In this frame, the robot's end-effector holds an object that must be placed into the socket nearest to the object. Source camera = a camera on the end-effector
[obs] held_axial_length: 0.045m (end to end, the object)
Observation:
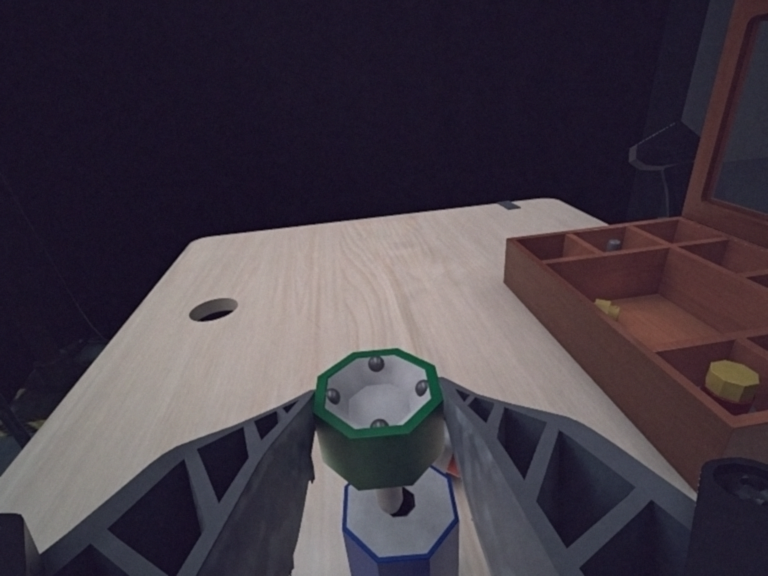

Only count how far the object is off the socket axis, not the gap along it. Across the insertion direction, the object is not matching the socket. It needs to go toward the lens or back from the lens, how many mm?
Back from the lens, 8.0 mm.
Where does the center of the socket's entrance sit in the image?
(399, 501)
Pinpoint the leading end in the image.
(390, 505)
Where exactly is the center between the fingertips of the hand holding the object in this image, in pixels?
(380, 414)
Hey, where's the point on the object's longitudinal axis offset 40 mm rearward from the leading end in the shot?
(378, 402)
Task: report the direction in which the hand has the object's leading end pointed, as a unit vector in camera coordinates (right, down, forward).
[0.08, 0.88, 0.47]
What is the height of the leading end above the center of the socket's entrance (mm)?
10.3 mm
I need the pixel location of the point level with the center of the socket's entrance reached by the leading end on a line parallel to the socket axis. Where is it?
(392, 526)
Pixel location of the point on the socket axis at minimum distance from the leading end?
(397, 480)
